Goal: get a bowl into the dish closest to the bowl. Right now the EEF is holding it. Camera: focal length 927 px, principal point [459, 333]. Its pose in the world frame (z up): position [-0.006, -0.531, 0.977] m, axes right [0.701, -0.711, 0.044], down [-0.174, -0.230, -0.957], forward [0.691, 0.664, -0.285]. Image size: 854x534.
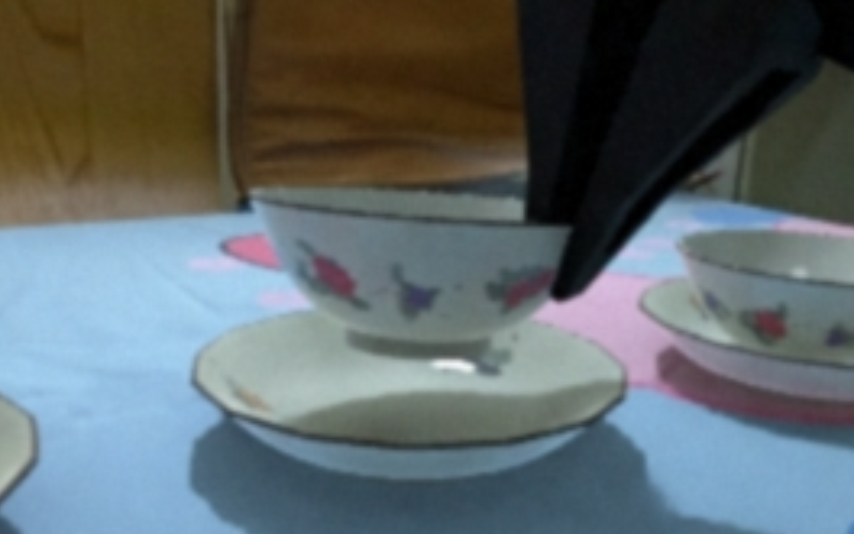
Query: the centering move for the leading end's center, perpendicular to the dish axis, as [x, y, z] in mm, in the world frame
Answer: [0.3, 2.4, 0.0]
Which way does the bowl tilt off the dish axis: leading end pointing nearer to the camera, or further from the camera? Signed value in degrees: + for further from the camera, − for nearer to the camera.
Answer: -5
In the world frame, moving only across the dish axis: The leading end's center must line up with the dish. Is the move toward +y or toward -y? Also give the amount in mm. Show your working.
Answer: Move to the right ≈ -1.4 mm, along [0.73, -0.69, 0.00]
Move further from the camera ≈ 1.9 mm, along [0.69, 0.73, 0.00]
y: -1.4 × -0.69 + 1.9 × 0.73 = 2.4 mm
Answer: 2.4 mm +y
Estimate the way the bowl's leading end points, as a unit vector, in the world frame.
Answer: [-0.08, -0.04, -1.00]
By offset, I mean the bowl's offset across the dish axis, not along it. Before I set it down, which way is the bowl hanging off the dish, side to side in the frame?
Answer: Right
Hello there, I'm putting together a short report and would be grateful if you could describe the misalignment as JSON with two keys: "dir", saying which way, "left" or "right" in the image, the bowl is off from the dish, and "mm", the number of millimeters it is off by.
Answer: {"dir": "right", "mm": 1.4}
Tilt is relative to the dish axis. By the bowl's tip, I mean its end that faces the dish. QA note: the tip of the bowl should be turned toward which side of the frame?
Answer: Right
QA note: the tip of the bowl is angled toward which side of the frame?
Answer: Left
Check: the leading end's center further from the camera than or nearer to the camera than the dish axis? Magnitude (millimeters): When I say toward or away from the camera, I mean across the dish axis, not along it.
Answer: Hard to tell from this view: probably between 5.0 mm nearer and 7.0 mm further. A closer look or another angle would help.
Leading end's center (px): [418, 342]
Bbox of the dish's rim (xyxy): [200, 305, 620, 441]
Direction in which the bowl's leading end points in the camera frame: [-0.07, 0.98, 0.21]
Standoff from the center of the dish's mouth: 5.4 mm
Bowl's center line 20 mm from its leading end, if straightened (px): [420, 269]
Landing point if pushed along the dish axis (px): [417, 361]
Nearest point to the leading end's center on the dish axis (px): [413, 340]
